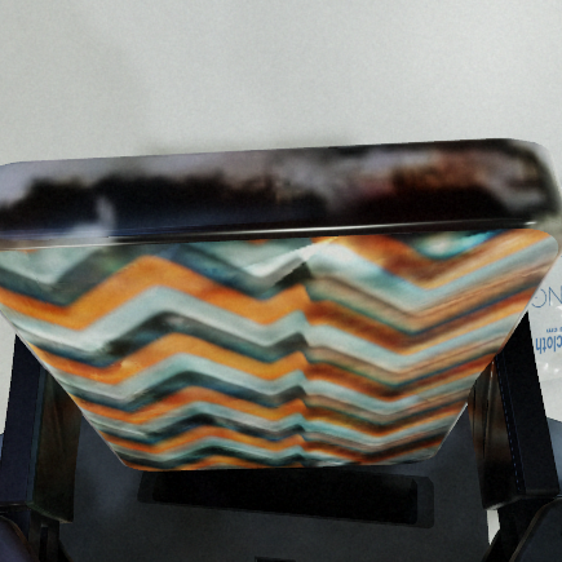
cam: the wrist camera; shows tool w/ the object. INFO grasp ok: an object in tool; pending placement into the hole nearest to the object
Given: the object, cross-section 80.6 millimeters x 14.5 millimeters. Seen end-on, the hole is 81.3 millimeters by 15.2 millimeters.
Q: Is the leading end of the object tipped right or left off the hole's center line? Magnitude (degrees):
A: 1° left
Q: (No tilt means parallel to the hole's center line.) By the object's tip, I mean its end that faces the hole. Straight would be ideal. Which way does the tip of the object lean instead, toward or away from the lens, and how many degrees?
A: Away from the lens, 12°
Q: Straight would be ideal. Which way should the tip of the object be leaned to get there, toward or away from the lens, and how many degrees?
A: Toward the lens, 12°
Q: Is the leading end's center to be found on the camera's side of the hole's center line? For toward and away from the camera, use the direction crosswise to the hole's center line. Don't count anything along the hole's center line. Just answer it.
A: yes
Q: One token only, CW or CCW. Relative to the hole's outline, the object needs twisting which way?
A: CW
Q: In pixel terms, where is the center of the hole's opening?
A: (283, 489)
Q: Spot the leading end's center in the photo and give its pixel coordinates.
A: (277, 443)
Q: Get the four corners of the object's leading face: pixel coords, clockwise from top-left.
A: (140, 421), (415, 413), (421, 465), (137, 473)
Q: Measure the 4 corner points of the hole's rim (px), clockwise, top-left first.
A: (161, 458), (417, 478), (417, 524), (150, 500)
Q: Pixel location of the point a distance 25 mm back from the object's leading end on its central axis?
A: (274, 409)
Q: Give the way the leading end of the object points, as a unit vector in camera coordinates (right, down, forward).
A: [0.06, 0.42, 0.90]
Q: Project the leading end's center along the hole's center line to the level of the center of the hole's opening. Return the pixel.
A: (283, 497)
